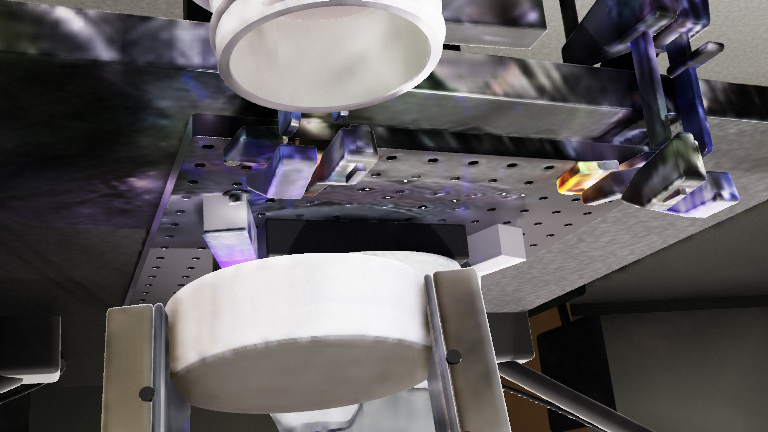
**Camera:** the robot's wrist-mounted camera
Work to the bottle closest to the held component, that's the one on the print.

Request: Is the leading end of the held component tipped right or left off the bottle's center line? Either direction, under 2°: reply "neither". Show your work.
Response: Leading end at (301, 306)
10 mm back along its center line: (306, 371)
If it were straight, that would be at (307, 373)
The difference has a component of 0.2 px left
At about 6.91 px/mm, that's 0.2 / 6.91 = 0.0 mm
Its rear end leans asin(0.0 / 10) = 0° that way
Final answer: neither

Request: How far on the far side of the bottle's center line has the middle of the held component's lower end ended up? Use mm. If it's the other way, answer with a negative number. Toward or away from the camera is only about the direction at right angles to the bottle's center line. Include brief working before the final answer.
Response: Leading end at (301, 306), bottle at (331, 63)
Gap along the axis ≈ 36.4 mm
Pushed straight on, it lands at (283, 90)
Its miss has a component of 23.2 px to the far side
Scale that way ≈ 3.05 px/mm
Offset = 23.2 / 3.05 = 7.6 mm
Final answer: 7.6

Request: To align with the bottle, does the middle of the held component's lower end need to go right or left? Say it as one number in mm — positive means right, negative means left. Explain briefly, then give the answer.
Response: Leading end at (301, 306), bottle at (331, 63)
Gap along the axis ≈ 36.4 mm
Pushed straight on, it lands at (283, 90)
Its miss has a component of 50.3 px left
Scale that way ≈ 6.28 px/mm
Offset = 50.3 / 6.28 = 8.0 mm
Final answer: 8.0

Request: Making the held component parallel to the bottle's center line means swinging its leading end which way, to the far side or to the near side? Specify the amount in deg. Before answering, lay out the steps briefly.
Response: If it were straight, the held component would be seen about 76° from end-on
It's seen about 70° from end-on
Its rear end leans 76 - 70 = 6° to the near side, so its leading end points to the far side
Final answer: 6° to the near side

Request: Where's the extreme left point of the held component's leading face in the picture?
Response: (167, 320)

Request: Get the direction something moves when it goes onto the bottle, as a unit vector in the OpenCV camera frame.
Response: [-0.11, -0.94, 0.33]

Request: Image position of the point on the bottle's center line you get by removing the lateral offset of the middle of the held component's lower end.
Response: (355, 288)
